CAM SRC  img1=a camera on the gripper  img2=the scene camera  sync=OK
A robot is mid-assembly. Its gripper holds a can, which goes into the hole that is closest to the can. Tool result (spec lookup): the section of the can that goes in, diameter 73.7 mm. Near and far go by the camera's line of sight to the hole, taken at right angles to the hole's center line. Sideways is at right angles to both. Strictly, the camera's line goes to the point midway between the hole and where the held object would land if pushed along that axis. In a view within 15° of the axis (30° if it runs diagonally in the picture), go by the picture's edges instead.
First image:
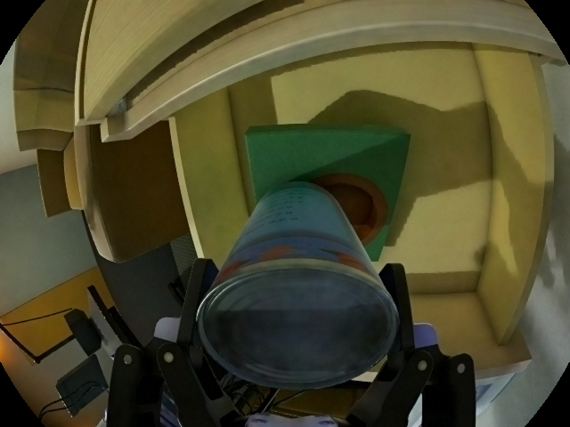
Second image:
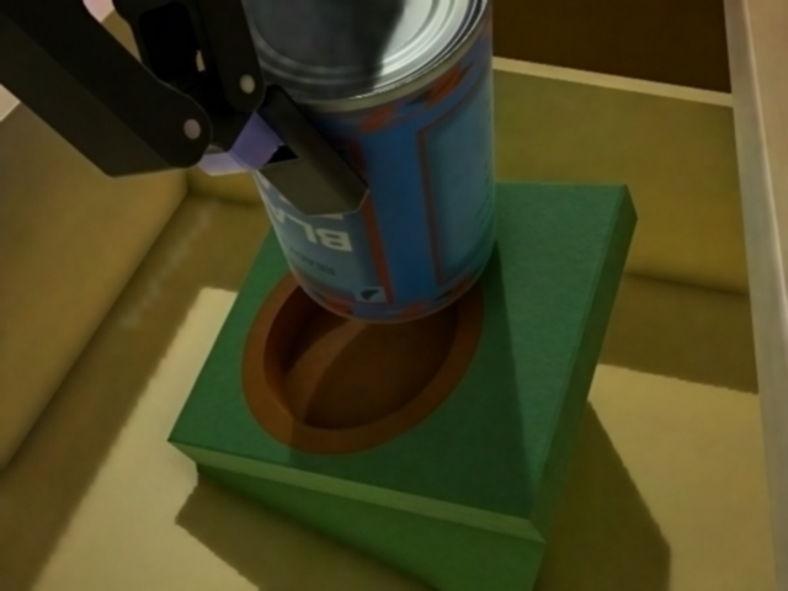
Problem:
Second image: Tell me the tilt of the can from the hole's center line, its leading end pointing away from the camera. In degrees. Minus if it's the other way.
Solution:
+15
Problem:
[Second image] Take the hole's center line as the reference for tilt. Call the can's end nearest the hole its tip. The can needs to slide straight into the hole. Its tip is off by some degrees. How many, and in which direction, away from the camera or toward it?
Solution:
15 degrees, away from the camera.
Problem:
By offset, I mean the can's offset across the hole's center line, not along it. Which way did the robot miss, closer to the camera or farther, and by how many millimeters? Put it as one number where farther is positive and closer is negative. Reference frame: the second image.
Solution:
+15.8 mm
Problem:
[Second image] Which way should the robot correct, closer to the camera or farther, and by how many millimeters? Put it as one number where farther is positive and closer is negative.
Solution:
-15.8 mm
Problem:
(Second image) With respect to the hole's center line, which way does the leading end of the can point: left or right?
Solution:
left
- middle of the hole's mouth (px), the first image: [336, 220]
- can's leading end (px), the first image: [298, 226]
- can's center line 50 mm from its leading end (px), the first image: [298, 259]
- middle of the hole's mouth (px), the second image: [357, 332]
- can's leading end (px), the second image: [389, 230]
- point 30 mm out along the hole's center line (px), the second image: [319, 285]
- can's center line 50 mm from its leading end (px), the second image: [371, 142]
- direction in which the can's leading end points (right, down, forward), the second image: [0.10, 0.47, 0.87]
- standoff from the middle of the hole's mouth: 15.4 mm
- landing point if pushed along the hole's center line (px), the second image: [406, 255]
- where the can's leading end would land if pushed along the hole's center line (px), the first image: [298, 214]
